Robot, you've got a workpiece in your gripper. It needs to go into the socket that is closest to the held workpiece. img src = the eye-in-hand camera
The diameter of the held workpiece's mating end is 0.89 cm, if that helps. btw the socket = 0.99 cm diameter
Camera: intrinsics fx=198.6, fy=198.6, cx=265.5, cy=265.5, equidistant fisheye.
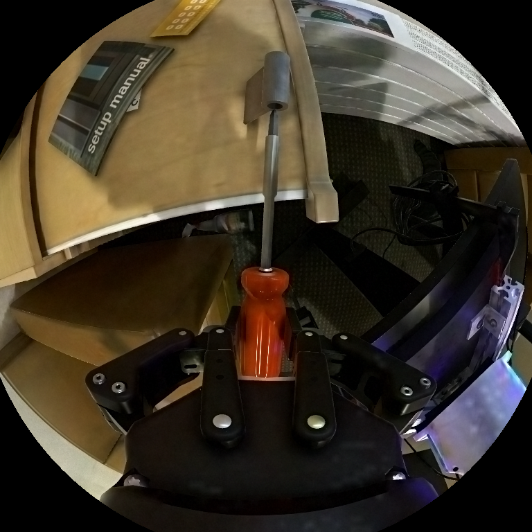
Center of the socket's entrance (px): (275, 106)
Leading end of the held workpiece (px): (274, 110)
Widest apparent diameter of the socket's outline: 16 px
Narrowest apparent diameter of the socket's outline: 6 px
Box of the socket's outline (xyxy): [267, 103, 282, 109]
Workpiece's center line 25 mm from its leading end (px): (272, 142)
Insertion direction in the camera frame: [0.04, -0.94, -0.35]
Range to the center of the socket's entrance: 14.0 cm
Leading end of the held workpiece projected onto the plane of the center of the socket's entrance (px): (274, 108)
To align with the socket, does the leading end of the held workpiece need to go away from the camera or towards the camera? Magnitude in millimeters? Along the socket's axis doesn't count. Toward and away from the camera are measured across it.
Towards, 3.2 mm
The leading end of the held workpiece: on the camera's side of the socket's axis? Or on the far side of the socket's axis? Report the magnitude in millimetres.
Far side, 3.2 mm
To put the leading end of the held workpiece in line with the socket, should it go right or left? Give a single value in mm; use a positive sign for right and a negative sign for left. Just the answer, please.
+0.4
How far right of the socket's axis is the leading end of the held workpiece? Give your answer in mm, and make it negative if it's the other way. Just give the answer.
-0.4
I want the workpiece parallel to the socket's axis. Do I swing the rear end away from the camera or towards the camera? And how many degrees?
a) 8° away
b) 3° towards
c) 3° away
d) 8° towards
a
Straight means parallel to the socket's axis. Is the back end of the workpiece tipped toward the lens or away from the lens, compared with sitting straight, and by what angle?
Toward the lens, 8°
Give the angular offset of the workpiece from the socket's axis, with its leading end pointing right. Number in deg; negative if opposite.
0
